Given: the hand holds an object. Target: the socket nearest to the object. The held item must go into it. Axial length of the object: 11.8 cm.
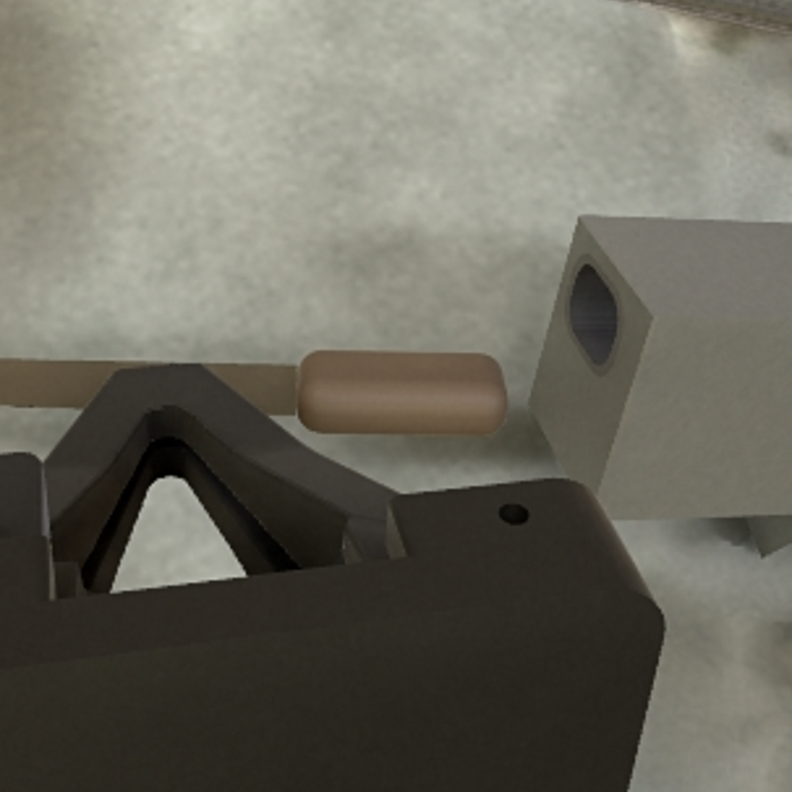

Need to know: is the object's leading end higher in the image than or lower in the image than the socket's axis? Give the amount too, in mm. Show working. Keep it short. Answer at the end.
Leading end at x=505, y=394, socket at x=592, y=314
Gap along the axis ≈ 7.7 mm
Pushed straight in, it lands at x=550, y=394
Its miss has a component of 80.2 px toward the bottom of the picture
Scale that way ≈ 6.49 px/mm
Offset = 80.2 / 6.49 = 12.4 mm
So: lower, 12.4 mm
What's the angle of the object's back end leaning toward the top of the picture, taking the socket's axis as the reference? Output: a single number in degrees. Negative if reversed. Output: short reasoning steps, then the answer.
Leading end at x=505, y=394
50 mm back along its center line: x=187, y=388
If it were straight, that would be at x=189, y=396
The difference has a component of 6.2 px toward the top of the picture
At about 6.63 px/mm, that's 6.2 / 6.63 = 0.9 mm
Its back end leans asin(0.9 / 50) = 1° that way, so its leading end points toward the bottom of the picture
So: 1
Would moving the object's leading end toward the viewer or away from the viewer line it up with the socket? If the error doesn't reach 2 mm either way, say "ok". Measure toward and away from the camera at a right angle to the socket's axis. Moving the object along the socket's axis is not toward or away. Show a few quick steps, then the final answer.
Leading end at x=505, y=394, socket at x=592, y=314
Gap along the axis ≈ 7.7 mm
Pushed straight in, it lands at x=550, y=394
Its miss has a component of 43.1 px away from the viewer
Scale that way ≈ 2.75 px/mm
Offset = 43.1 / 2.75 = 15.7 mm
So: toward
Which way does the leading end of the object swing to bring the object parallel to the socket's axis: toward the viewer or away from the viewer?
away
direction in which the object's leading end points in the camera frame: [1.00, 0.03, 0.06]
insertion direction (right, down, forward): [0.96, 0.02, 0.28]
